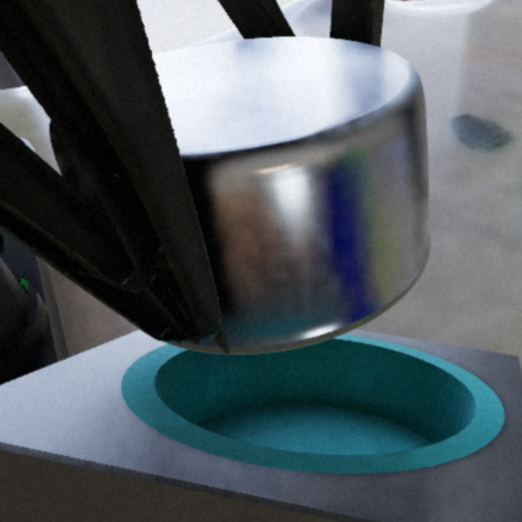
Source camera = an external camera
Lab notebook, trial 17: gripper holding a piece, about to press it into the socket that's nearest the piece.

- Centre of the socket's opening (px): [321, 380]
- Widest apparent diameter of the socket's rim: 322 px
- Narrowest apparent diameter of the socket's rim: 116 px
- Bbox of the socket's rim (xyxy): [154, 335, 476, 454]
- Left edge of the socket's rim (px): [159, 368]
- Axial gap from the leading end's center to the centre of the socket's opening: 27.3 mm
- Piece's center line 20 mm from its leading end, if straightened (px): [281, 162]
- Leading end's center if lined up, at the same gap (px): [332, 264]
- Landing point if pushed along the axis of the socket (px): [268, 367]
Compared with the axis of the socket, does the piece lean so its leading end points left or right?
Right
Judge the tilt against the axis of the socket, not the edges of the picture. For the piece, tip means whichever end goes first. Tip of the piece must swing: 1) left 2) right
1
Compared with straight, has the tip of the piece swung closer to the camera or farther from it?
farther
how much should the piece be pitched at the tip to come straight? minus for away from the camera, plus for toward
+25°
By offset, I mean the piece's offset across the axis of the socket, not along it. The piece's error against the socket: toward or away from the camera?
Away
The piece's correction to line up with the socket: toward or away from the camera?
Toward
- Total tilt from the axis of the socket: 27°
